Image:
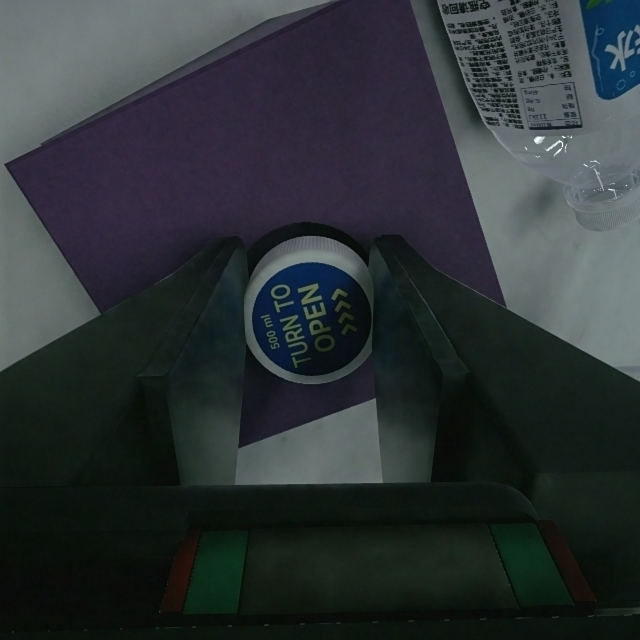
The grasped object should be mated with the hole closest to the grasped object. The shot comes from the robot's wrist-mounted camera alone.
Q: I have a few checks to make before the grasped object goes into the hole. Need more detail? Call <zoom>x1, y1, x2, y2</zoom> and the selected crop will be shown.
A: <zoom>140, 140, 440, 440</zoom>
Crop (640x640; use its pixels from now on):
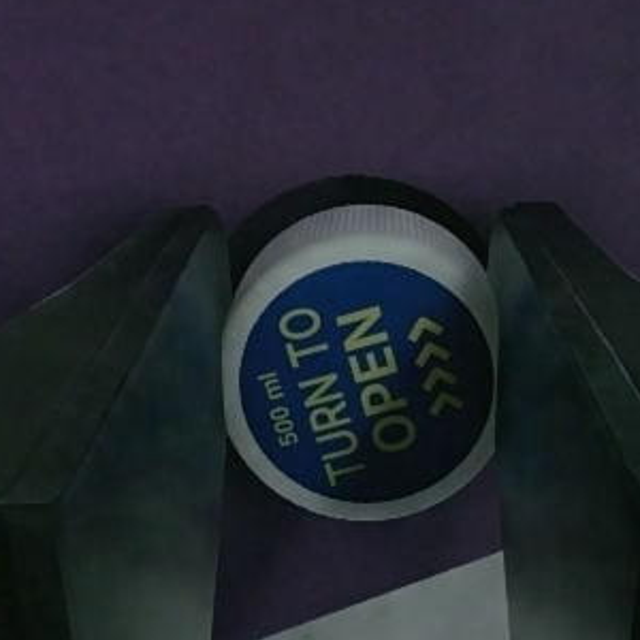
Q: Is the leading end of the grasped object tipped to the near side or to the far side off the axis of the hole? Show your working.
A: Leading end at [366, 341]
10 mm back along its center line: [366, 368]
If it were straight, that would be at [366, 378]
The difference has a component of 10.0 px to the near side
At about 8.97 px/mm, that's 10.0 / 8.97 = 1.1 mm
Its back end leans asin(1.1 / 10) = 6° that way, so its leading end points to the far side
So: Far side
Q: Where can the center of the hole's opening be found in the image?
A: [356, 325]
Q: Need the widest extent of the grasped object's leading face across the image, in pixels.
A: 275 px
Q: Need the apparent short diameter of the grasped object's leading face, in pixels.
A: 263 px
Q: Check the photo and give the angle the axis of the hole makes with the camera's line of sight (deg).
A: 21 degrees
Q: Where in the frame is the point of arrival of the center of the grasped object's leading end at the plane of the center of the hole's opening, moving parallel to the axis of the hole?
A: [366, 327]
